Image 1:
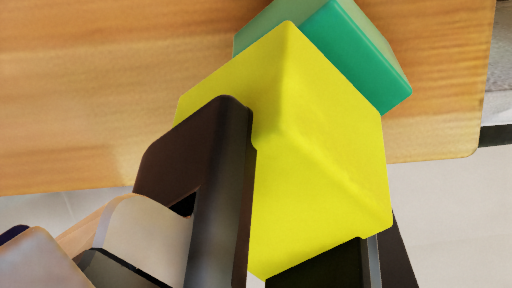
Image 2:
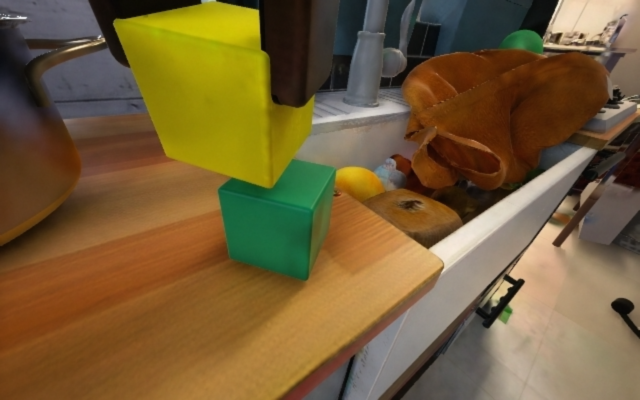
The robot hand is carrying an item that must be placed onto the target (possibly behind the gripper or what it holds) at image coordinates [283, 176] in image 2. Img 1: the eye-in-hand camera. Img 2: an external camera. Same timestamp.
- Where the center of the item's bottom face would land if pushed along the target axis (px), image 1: (277, 80)
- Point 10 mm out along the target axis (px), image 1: (327, 112)
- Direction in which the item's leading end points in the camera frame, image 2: [-0.11, 0.69, 0.71]
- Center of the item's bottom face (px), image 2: (246, 144)
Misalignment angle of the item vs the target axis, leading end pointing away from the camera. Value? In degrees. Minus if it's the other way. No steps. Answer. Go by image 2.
12
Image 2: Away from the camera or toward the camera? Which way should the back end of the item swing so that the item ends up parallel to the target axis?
Away
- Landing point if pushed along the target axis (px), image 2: (249, 178)
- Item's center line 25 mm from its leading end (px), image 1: (273, 198)
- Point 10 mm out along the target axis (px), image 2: (282, 146)
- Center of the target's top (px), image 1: (322, 90)
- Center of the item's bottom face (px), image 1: (279, 104)
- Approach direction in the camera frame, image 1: [-0.01, -0.53, 0.85]
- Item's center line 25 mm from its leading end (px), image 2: (235, 44)
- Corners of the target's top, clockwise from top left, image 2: (215, 188), (263, 152), (337, 166), (312, 210)
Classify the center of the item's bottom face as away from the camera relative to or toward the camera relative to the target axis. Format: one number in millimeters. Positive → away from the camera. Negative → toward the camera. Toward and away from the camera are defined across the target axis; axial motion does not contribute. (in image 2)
-1.0
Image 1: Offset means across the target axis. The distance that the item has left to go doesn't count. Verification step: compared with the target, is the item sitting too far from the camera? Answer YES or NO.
NO
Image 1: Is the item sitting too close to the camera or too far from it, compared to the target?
Too close
